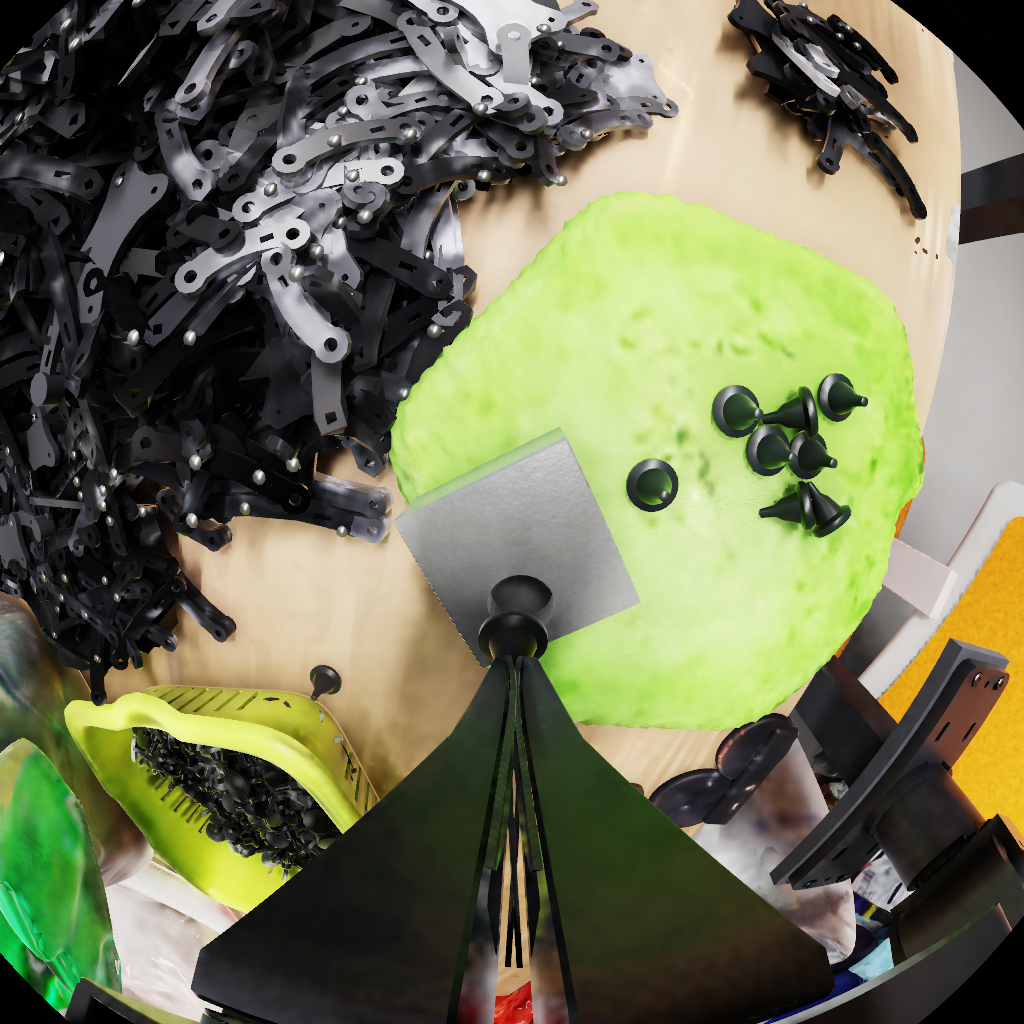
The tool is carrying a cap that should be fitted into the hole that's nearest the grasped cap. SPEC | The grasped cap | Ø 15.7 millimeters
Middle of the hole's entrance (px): (521, 605)
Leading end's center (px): (513, 634)
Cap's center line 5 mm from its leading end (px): (512, 649)
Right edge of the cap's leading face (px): (547, 635)
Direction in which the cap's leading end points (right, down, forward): [0.03, -0.43, 0.90]
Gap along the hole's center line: 15 mm
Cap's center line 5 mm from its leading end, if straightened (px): (512, 646)
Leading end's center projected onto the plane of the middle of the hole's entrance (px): (515, 605)
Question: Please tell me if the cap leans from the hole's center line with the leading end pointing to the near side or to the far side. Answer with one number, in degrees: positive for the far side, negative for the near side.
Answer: -9
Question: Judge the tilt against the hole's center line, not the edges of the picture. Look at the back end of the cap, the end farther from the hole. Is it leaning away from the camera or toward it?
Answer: Away
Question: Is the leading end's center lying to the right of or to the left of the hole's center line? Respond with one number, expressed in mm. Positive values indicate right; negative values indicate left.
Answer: -2
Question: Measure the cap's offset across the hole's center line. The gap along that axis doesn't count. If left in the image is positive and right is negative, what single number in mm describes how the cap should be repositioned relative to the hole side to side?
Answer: -2 mm
